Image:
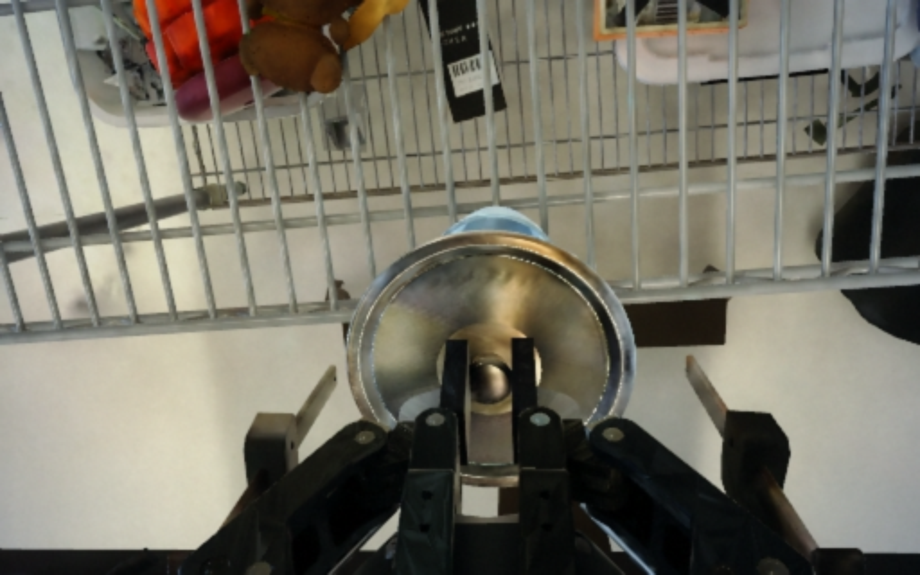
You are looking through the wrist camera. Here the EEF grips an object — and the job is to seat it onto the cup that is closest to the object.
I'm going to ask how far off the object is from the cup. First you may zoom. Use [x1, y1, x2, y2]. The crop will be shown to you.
[230, 150, 630, 550]
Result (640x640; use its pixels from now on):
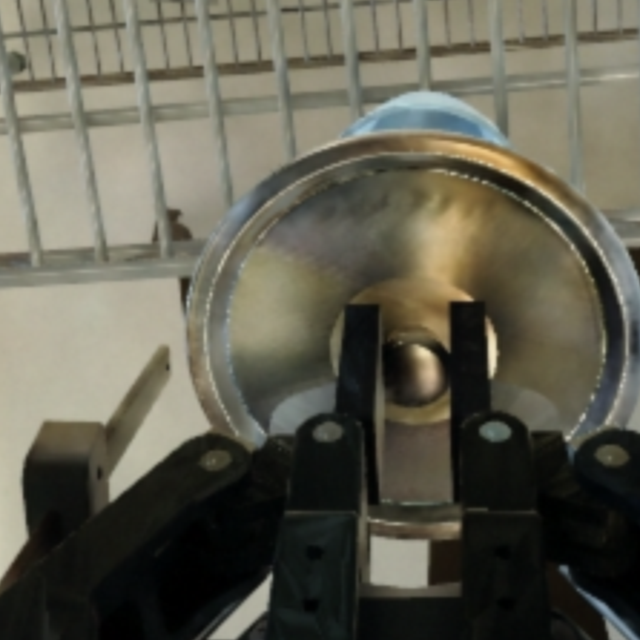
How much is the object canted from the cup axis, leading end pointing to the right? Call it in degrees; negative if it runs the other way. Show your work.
Leading end at x=413, y=343
10 mm back along its center line: x=412, y=365
If it were straight, that would be at x=412, y=361
The difference has a component of 1.1 px to the right
At about 4.81 px/mm, that's 1.1 / 4.81 = 0.2 mm
Its rear end leans asin(0.2 / 10) = 1° that way, so its leading end points to the left
Answer: -1
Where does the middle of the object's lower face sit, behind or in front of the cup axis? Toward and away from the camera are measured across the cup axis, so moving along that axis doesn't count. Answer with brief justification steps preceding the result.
Leading end at x=413, y=343, cup at x=421, y=216
Gap along the axis ≈ 7.1 mm
Pushed straight on, it lands at x=414, y=331
Its miss has a component of 115.7 px away from the viewer
Scale that way ≈ 4.31 px/mm
Offset = 115.7 / 4.31 = 26.8 mm
Answer: Behind
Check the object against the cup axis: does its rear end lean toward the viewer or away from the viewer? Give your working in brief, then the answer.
If it were straight, the object would be seen about 22° from end-on
It's seen about 27° from end-on
Its rear end leans 27 - 22 = 5° away from the viewer, so its leading end points toward the viewer
Answer: Away
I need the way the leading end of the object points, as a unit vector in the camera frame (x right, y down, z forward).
[0.06, -0.35, 0.93]
